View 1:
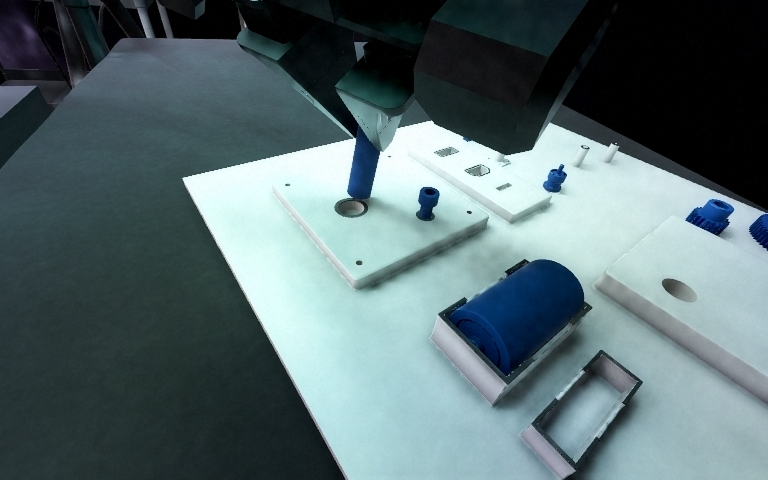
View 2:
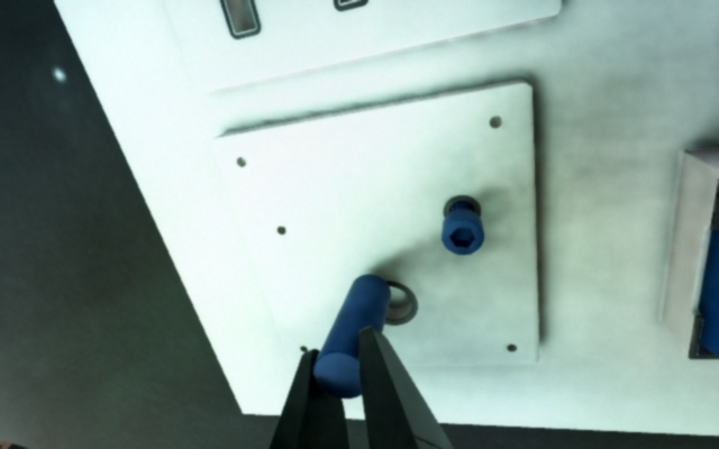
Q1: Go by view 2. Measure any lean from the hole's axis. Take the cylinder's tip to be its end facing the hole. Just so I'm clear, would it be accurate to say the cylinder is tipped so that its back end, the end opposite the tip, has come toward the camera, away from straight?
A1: Yes

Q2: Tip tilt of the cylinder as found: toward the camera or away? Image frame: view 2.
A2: As found, the tip is tilted 8° away from the camera.

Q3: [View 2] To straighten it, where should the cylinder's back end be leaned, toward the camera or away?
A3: It should be leaned away from the camera.

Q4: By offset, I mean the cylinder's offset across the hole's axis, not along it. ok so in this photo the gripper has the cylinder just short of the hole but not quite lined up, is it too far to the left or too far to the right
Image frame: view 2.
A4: too far to the left

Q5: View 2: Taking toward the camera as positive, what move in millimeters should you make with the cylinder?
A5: -6.5 mm

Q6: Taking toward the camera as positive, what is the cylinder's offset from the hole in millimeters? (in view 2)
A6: 6.5 mm

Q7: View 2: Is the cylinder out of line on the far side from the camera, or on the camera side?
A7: On the camera side, 6.5 mm.
